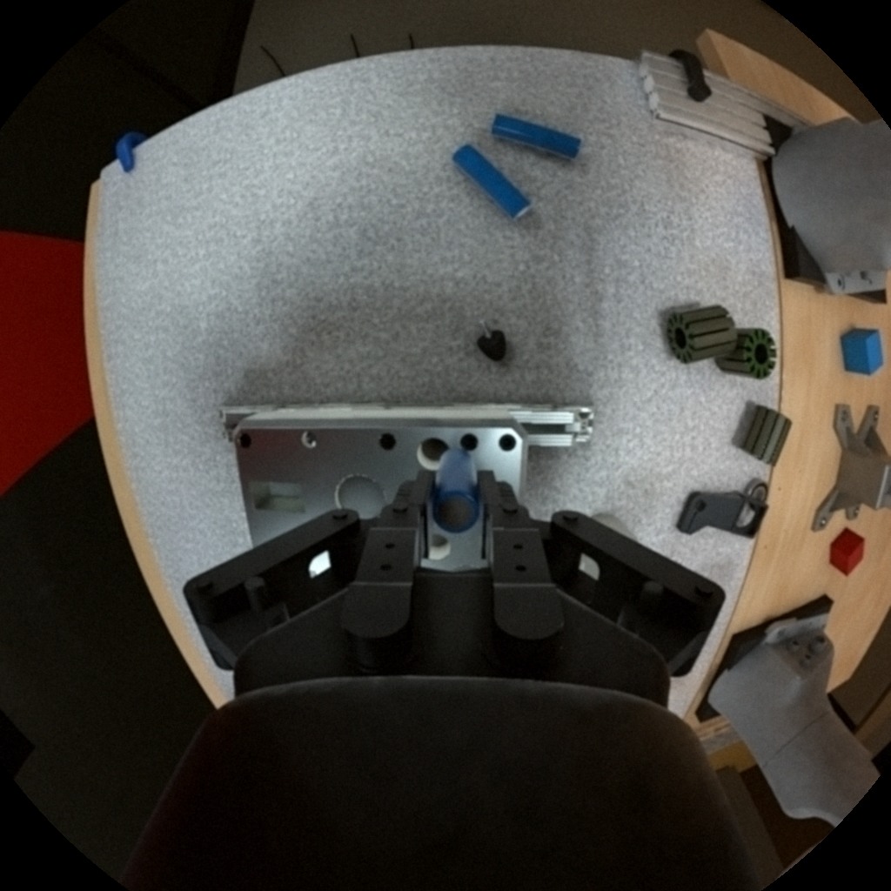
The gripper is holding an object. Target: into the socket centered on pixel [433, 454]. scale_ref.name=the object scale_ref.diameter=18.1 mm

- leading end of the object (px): [456, 463]
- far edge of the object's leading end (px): [454, 479]
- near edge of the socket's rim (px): [435, 438]
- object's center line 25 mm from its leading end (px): [456, 479]
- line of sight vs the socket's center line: 17 degrees
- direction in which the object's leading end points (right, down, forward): [0.04, -0.24, 0.97]
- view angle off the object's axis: 17 degrees
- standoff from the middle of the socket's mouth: 7.9 mm
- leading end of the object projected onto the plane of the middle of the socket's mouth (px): [456, 459]
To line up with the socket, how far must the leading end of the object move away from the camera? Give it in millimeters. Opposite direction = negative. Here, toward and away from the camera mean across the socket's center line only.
-1.4
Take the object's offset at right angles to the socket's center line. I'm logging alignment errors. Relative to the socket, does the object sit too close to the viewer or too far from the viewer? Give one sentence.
It sits too far from the viewer.
